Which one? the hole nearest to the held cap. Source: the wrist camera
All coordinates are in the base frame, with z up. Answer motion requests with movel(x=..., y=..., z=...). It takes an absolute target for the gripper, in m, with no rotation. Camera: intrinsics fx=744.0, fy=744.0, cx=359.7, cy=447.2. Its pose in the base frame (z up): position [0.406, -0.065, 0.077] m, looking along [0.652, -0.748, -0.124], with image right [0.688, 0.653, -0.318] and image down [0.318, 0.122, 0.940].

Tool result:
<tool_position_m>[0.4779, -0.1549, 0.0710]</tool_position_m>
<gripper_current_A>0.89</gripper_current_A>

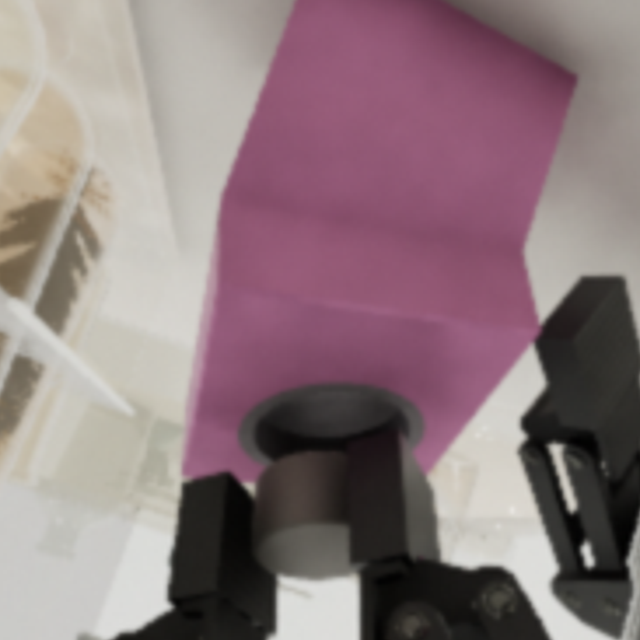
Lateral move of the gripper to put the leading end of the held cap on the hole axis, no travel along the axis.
movel(x=0.4795, y=-0.1534, z=0.0701)

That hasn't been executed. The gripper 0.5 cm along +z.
movel(x=0.4779, y=-0.1549, z=0.0760)
